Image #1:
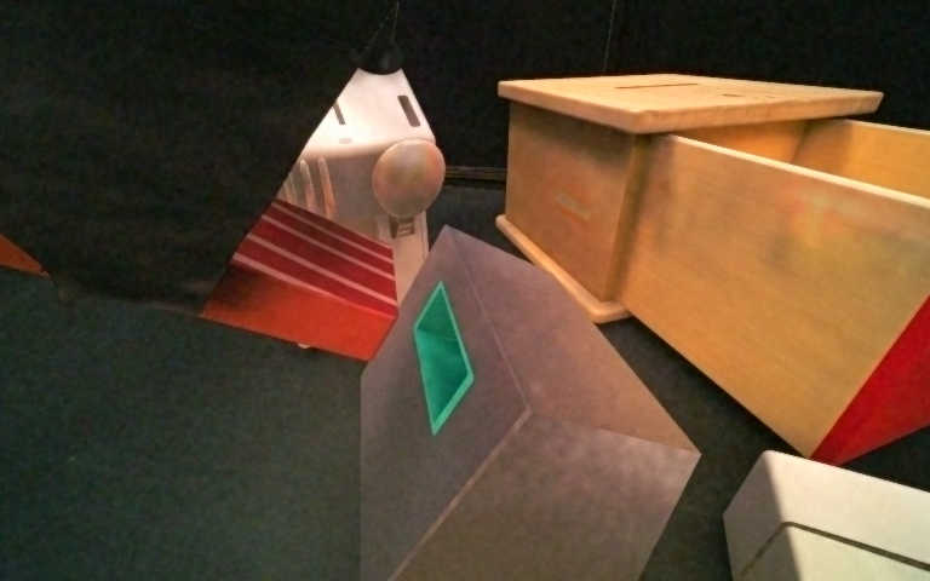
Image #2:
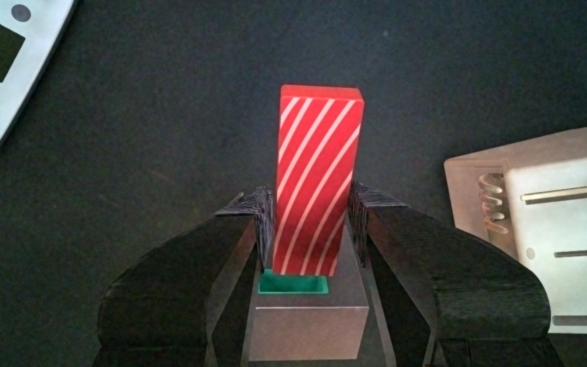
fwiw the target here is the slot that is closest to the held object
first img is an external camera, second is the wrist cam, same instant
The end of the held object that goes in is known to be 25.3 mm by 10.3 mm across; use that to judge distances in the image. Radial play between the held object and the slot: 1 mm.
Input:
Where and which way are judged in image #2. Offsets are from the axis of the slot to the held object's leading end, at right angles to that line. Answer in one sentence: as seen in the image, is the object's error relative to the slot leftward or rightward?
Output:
Its error is rightward.

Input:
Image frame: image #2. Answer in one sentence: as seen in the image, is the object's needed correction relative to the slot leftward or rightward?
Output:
Its needed correction is leftward.

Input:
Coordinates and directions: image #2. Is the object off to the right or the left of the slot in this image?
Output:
The right

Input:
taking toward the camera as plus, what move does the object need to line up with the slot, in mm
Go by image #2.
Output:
-4 mm

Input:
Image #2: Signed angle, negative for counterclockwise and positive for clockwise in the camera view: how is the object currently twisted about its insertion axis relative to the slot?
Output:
2°
